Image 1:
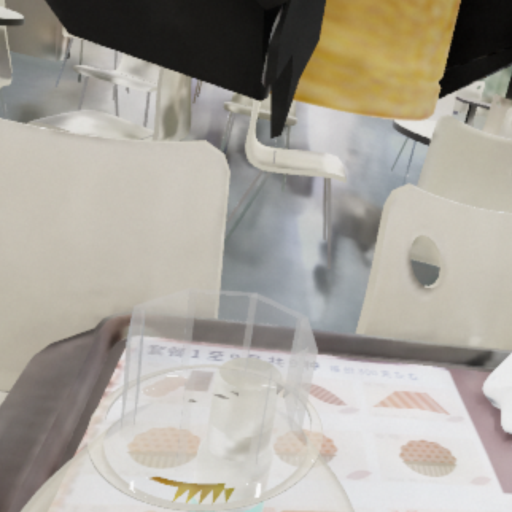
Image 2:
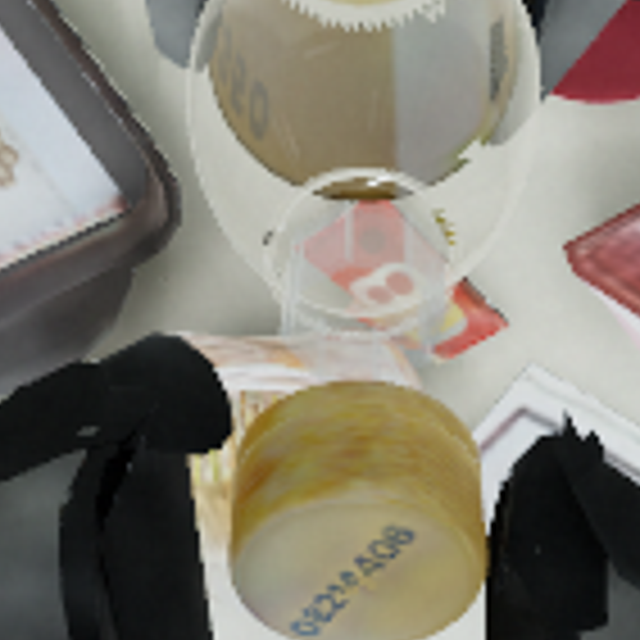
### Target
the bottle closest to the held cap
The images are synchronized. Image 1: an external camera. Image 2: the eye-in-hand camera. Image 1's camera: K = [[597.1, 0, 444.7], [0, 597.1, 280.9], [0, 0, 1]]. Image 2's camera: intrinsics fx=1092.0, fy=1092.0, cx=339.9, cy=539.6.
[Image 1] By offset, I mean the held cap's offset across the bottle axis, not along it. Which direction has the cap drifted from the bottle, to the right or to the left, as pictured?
It has drifted to the right.
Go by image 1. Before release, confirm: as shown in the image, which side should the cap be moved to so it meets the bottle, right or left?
Left
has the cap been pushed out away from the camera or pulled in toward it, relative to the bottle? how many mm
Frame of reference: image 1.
pulled in toward the camera, 2 mm
